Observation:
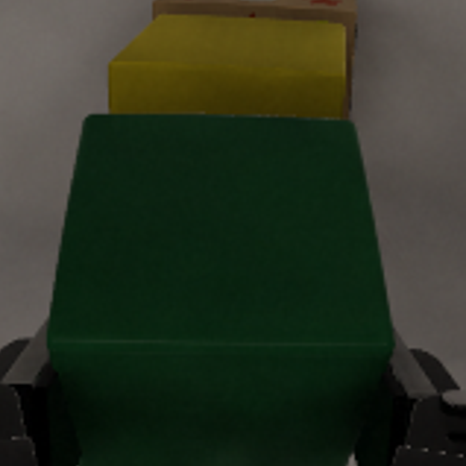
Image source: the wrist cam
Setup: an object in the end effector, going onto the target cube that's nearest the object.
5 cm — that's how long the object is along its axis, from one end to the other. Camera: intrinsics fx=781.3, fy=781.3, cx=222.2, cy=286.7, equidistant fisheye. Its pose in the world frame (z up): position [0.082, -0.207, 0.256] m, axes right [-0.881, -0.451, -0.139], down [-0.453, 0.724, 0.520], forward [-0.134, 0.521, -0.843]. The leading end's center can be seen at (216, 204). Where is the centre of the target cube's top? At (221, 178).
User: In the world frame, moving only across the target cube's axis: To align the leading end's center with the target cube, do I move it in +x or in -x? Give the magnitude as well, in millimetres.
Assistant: 0.8 mm +x

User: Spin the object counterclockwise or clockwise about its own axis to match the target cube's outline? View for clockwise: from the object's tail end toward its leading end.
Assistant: counterclockwise

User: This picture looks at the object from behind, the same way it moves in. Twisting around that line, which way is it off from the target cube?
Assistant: Clockwise.

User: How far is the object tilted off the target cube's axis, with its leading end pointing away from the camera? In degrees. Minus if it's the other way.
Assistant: -17.2

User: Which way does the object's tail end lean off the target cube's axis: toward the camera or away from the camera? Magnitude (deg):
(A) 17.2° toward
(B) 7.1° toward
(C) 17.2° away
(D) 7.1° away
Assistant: C

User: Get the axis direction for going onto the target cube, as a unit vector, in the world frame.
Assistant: [0.00, 0.00, -1.00]

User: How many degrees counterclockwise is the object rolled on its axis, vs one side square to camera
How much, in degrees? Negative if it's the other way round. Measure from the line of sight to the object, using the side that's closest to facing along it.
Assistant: -2.2

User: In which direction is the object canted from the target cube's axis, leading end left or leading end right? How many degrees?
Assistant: 13.7° left

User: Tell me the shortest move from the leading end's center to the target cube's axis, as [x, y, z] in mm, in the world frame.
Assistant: [0.8, 0.3, 0.0]

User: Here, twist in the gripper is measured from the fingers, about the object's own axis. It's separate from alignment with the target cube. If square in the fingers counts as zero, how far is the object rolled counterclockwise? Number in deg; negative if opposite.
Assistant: -1.5
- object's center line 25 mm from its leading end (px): (216, 305)
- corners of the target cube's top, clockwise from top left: (104, 61), (346, 74), (327, 287), (114, 268)
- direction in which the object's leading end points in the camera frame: [-0.01, -0.79, 0.62]
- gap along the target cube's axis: 13.0 mm
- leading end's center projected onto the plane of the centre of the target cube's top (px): (224, 178)
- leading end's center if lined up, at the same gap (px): (212, 203)
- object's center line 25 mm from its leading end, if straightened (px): (194, 267)
